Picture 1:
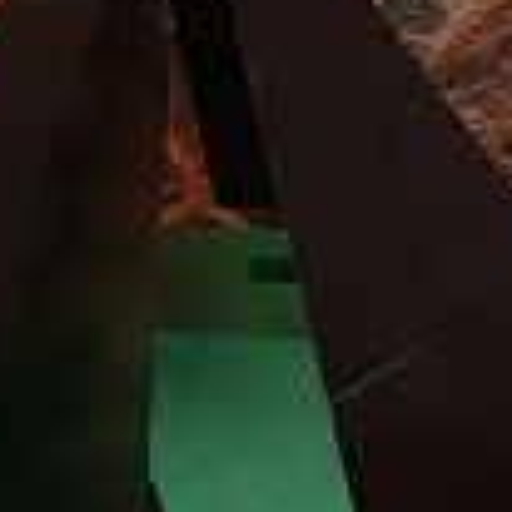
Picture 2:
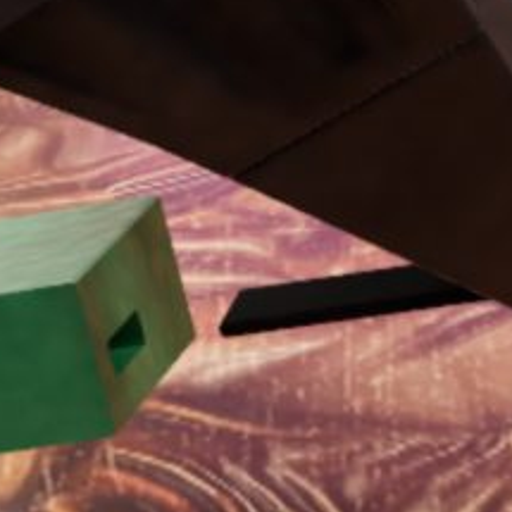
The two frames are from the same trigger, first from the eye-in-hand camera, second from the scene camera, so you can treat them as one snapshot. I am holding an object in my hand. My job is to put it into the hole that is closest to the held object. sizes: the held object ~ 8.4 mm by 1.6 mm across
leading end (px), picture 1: (254, 205)
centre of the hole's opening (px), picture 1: (293, 270)
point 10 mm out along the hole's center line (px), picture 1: (277, 203)
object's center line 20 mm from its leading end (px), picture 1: (222, 54)
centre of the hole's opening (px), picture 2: (126, 343)
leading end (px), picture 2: (229, 314)
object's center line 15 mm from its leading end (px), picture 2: (375, 293)
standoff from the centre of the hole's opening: 10.2 mm
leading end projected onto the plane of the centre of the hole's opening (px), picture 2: (132, 329)
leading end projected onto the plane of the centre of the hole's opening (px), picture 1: (270, 273)

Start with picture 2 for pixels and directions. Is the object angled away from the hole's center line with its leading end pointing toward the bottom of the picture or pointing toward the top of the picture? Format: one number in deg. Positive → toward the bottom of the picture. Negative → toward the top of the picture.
-1

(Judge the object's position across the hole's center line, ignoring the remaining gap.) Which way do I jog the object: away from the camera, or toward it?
toward

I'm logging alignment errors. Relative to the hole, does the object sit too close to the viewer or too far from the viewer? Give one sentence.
It sits too far from the viewer.

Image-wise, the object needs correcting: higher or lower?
Lower

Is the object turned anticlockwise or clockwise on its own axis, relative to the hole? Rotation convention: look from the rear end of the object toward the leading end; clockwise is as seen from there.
anticlockwise
